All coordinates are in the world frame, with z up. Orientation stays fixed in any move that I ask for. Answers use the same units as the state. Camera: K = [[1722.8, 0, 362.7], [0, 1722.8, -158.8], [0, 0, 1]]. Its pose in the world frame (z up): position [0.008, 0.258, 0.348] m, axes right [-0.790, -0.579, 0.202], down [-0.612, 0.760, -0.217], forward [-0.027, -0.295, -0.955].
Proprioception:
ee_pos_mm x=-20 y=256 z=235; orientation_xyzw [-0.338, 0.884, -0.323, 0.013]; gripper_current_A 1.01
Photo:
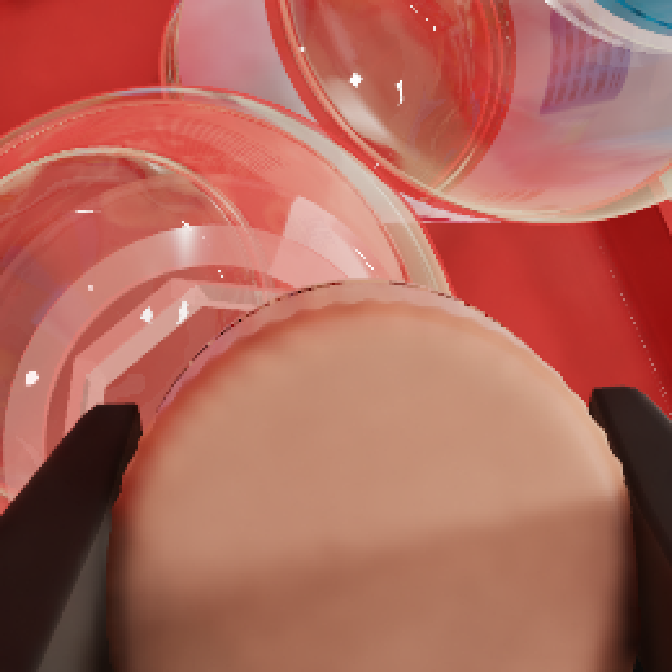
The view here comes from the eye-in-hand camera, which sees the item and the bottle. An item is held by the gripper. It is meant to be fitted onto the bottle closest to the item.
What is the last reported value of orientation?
[-0.338, 0.884, -0.323, 0.013]
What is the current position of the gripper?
x=-20 y=256 z=235
